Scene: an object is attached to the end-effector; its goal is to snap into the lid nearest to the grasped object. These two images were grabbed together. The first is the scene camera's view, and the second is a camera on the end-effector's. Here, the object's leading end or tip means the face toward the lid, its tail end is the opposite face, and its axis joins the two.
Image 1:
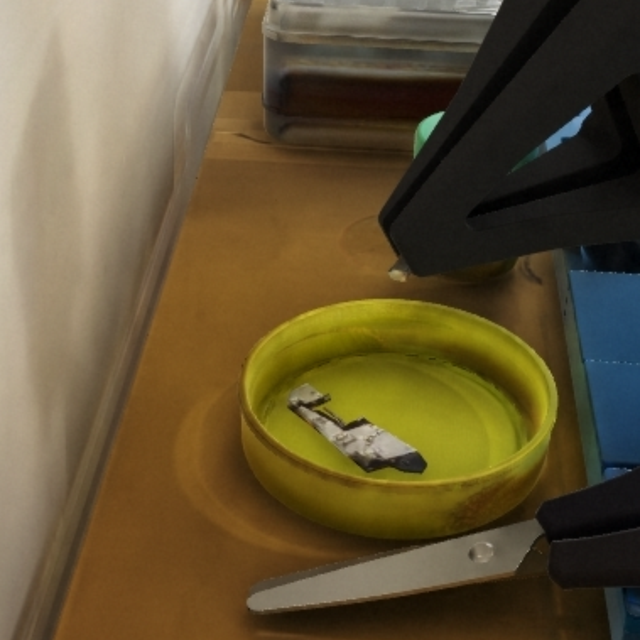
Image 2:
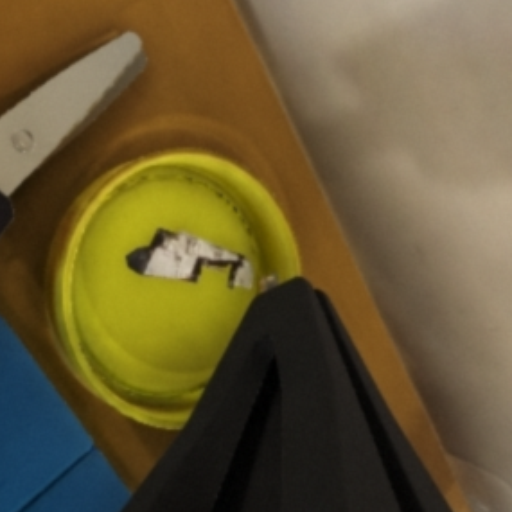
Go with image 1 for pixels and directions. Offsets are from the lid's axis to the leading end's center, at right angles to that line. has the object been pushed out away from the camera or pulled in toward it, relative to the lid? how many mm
pulled in toward the camera, 1 mm
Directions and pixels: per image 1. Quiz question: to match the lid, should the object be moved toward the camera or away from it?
Away from it
